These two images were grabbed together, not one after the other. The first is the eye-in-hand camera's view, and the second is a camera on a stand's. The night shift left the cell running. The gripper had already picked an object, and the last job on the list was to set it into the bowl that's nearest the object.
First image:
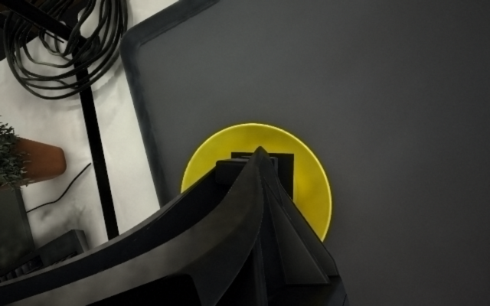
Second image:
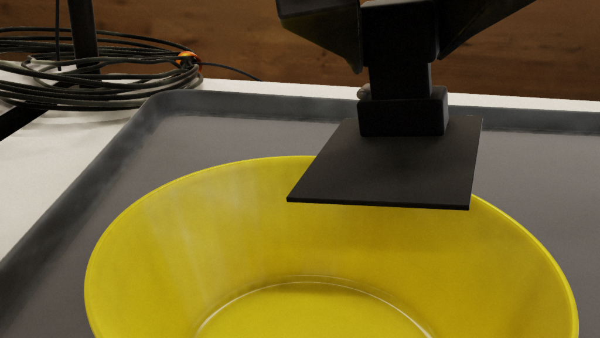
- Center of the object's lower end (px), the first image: [260, 190]
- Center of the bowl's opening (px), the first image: [248, 198]
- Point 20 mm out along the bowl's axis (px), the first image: [244, 202]
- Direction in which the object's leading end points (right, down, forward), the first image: [0.41, -0.04, 0.91]
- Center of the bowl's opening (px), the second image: [328, 246]
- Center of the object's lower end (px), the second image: [393, 157]
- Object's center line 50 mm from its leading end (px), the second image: [380, 23]
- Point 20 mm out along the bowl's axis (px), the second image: [332, 201]
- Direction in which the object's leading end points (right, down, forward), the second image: [0.17, 0.88, 0.44]
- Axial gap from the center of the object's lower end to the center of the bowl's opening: 35 mm
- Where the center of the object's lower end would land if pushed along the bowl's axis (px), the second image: [382, 236]
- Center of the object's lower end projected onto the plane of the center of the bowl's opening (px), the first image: [264, 185]
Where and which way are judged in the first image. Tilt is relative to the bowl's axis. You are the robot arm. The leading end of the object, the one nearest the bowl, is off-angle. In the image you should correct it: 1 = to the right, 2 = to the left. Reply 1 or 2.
2
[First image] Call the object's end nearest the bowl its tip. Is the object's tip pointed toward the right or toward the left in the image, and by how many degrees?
Toward the right, 12°
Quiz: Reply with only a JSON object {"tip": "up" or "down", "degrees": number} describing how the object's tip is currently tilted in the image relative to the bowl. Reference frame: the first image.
{"tip": "up", "degrees": 5}
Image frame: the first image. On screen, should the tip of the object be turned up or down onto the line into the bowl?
down
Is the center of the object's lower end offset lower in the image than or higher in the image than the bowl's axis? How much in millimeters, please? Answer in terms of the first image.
Higher, 16 mm
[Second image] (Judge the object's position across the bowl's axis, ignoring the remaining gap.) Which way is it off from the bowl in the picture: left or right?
Right
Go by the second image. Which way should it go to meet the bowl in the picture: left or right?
Left
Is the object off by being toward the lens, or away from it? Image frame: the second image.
Away from the lens, 12 mm.
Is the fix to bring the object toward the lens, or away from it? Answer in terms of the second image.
Toward the lens, 12 mm.
